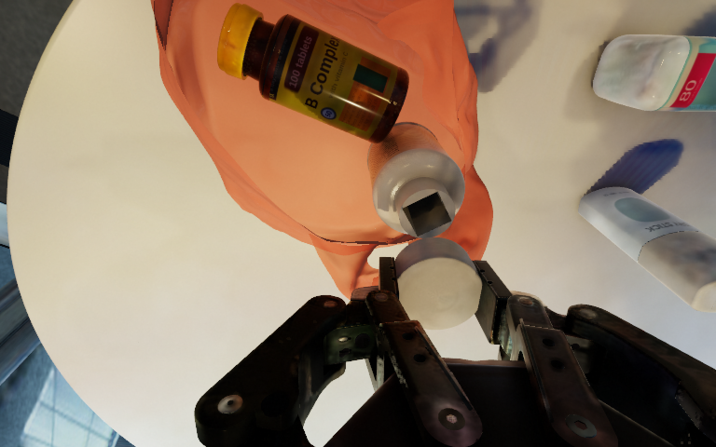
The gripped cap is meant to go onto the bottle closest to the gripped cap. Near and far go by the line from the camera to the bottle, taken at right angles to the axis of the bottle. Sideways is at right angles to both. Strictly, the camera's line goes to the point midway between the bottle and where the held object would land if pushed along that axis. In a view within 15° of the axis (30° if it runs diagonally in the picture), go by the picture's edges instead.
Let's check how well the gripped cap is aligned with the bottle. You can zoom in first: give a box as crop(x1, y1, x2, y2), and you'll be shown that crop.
crop(340, 150, 550, 360)
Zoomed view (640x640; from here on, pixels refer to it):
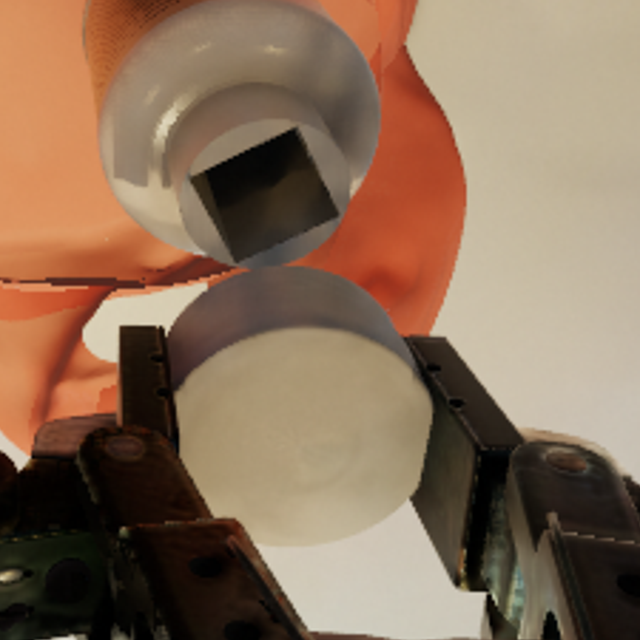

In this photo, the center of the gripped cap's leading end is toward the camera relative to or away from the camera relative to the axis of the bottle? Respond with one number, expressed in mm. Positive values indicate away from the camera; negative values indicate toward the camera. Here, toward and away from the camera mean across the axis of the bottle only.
+10.6

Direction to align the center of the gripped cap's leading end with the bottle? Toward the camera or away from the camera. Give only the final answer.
toward

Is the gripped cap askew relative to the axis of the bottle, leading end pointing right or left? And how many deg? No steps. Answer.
3 degrees right

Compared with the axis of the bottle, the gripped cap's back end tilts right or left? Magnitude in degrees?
3 degrees left

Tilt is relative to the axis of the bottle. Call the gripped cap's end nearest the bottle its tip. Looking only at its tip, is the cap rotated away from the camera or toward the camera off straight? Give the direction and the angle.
Away from the camera, 7°

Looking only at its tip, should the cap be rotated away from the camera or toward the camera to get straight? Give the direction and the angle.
Toward the camera, 7°

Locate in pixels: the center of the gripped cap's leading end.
(278, 370)

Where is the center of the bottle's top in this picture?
(265, 197)

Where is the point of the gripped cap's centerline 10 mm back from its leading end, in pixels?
(288, 407)

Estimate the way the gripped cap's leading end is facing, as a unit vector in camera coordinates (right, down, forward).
[0.05, -0.43, 0.90]

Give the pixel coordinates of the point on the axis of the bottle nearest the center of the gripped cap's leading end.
(311, 303)

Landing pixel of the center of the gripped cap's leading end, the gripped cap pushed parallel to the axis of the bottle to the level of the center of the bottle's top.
(239, 258)
